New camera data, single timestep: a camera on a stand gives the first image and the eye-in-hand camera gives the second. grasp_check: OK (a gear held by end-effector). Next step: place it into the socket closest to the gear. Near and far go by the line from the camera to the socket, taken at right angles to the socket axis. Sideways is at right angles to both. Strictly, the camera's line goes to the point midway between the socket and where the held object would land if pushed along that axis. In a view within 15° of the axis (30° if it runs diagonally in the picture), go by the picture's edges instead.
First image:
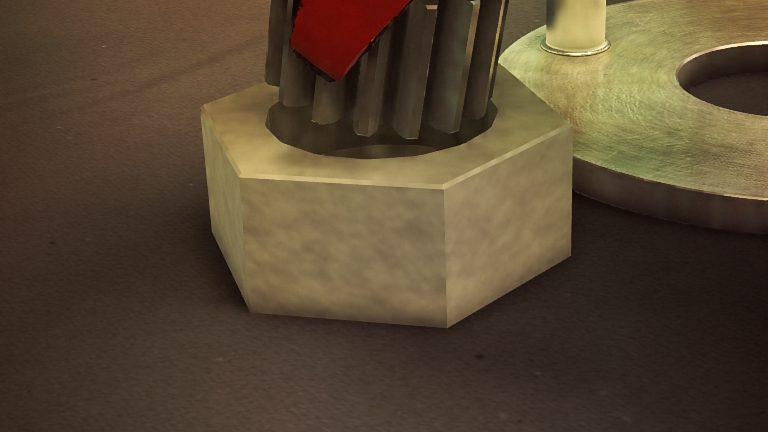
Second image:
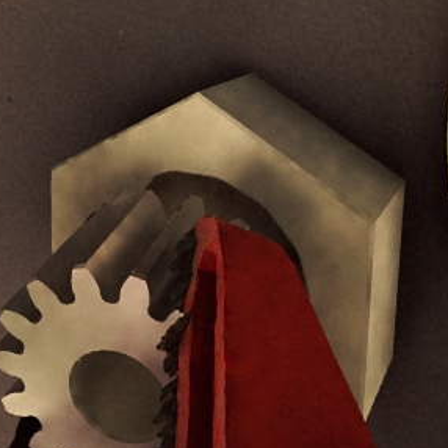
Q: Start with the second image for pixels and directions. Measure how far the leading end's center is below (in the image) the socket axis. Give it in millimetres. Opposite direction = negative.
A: -0.3

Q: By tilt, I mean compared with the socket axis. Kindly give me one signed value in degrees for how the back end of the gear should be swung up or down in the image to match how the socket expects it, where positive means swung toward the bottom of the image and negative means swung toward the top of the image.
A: -10.9°

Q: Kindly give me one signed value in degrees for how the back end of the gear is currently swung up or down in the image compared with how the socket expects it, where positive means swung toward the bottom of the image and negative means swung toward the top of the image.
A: +10.9°
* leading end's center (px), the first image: (378, 84)
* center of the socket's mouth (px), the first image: (381, 113)
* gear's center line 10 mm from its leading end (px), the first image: (384, 35)
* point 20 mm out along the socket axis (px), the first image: (376, 10)
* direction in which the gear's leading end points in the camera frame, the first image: [-0.12, 0.85, 0.52]
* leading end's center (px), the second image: (176, 301)
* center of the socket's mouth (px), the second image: (192, 289)
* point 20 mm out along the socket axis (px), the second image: (138, 337)
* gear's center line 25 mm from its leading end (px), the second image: (119, 396)
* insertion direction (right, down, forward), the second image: [0.47, -0.15, 0.87]
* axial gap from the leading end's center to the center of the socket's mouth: 5.8 mm
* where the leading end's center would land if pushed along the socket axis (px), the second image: (190, 288)
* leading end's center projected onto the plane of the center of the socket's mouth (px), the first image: (379, 113)

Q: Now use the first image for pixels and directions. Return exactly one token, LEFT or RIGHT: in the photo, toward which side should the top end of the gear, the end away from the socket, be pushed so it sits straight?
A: LEFT

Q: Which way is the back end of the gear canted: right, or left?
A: It's canted right.
